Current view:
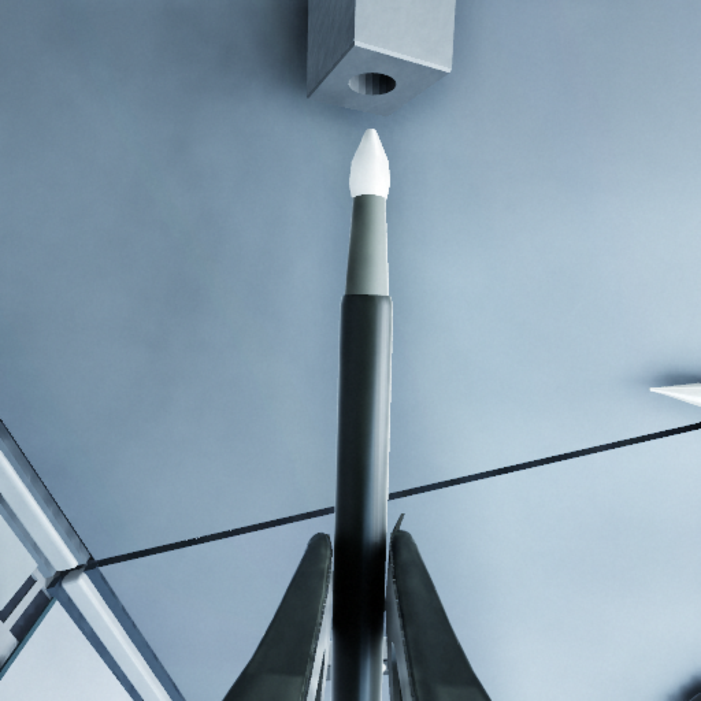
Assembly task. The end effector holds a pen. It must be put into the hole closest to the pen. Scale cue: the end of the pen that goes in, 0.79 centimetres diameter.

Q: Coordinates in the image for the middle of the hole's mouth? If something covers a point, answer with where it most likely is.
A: (372, 84)
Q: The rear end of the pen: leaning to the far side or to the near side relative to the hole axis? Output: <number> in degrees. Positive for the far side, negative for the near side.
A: -4
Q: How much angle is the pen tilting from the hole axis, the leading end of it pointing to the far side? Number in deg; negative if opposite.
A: 4
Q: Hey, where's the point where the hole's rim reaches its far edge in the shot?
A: (371, 95)
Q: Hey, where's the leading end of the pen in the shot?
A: (370, 131)
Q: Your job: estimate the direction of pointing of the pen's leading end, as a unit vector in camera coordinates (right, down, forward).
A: [0.02, -1.00, -0.06]
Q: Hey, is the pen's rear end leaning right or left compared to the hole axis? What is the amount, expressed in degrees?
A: right, 1°
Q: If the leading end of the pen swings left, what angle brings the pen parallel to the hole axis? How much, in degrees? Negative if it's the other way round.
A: -1
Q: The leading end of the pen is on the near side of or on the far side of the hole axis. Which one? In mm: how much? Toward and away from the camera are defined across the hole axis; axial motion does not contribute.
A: near side, 0.2 mm
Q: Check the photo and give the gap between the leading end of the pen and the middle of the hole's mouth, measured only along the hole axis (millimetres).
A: 8.6 mm
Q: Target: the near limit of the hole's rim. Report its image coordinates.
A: (372, 72)
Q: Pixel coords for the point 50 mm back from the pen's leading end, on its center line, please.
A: (364, 386)
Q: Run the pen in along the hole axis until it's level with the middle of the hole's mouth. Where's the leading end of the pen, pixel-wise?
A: (372, 83)
